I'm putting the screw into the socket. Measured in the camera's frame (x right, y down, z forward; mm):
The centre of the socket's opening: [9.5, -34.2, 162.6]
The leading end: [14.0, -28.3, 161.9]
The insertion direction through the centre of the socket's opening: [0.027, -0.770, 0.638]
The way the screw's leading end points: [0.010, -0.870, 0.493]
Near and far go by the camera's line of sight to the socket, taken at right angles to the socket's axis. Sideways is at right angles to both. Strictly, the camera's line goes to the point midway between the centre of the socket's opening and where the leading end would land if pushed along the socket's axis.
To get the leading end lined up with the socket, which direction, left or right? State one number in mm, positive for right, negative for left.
-4.4
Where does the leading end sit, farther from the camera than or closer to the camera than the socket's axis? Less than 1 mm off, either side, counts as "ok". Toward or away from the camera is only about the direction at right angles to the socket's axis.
farther
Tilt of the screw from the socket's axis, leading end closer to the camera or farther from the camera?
closer
